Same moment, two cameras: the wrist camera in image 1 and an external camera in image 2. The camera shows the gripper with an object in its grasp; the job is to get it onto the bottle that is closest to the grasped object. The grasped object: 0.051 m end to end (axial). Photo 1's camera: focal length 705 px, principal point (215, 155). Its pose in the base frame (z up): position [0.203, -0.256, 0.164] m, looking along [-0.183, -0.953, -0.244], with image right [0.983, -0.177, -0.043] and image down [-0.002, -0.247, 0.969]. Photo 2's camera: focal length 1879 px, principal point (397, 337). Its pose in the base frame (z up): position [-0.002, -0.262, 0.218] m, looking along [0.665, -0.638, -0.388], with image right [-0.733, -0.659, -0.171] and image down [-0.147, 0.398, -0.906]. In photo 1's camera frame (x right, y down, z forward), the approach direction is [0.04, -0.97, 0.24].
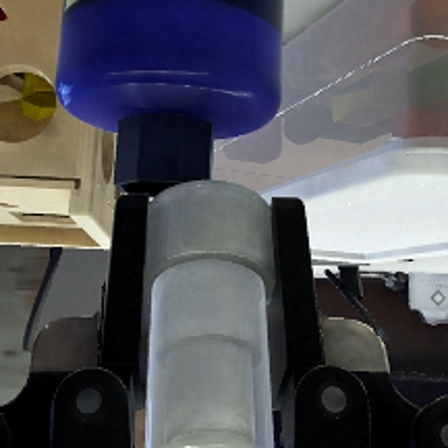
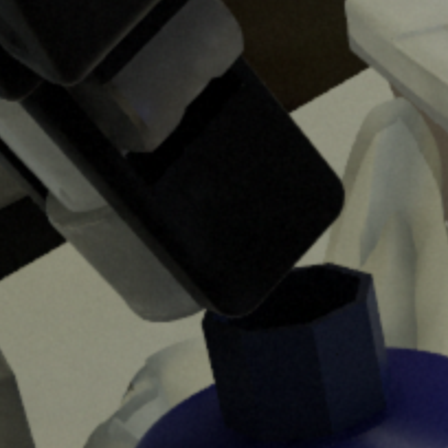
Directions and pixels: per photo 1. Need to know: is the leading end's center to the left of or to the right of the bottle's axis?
right
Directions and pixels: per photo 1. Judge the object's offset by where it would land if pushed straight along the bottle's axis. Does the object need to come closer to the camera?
No.
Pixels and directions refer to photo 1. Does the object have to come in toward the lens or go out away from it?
out
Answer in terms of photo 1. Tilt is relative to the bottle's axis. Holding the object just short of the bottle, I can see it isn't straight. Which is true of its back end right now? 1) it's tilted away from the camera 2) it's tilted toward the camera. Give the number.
2
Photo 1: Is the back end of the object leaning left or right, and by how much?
Right, 2°
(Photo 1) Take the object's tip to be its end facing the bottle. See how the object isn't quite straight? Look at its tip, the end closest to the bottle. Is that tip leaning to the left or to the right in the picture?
Left
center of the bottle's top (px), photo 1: (163, 190)
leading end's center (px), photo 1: (208, 221)
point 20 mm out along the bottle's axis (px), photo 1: (157, 282)
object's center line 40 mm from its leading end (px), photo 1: (209, 403)
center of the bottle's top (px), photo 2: (286, 297)
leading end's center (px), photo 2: (217, 238)
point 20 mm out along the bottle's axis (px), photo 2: (254, 144)
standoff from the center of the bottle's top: 7 mm
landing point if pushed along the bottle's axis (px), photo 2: (228, 288)
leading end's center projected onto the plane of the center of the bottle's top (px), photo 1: (209, 190)
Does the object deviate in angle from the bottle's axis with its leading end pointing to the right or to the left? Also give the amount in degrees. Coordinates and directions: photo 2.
right, 26 degrees
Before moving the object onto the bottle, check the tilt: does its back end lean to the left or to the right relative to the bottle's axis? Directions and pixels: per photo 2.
left
